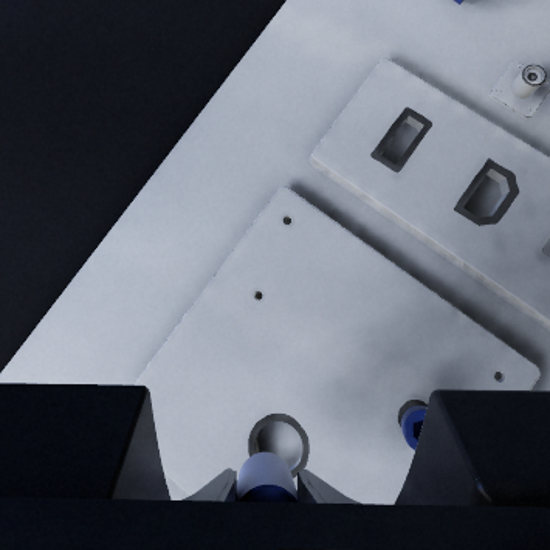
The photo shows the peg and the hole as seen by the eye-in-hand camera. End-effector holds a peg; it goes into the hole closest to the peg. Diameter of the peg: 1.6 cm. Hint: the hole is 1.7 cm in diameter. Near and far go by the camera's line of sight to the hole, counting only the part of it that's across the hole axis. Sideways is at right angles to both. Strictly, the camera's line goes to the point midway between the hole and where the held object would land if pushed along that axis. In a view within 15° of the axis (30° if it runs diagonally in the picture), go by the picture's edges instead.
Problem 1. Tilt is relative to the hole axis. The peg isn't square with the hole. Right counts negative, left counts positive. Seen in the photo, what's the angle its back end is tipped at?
-5°
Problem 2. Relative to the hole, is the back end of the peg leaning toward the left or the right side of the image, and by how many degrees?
Toward the right side, 5 degrees
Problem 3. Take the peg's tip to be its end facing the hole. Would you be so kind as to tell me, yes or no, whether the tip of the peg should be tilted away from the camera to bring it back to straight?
No
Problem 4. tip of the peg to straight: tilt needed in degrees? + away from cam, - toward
-9°
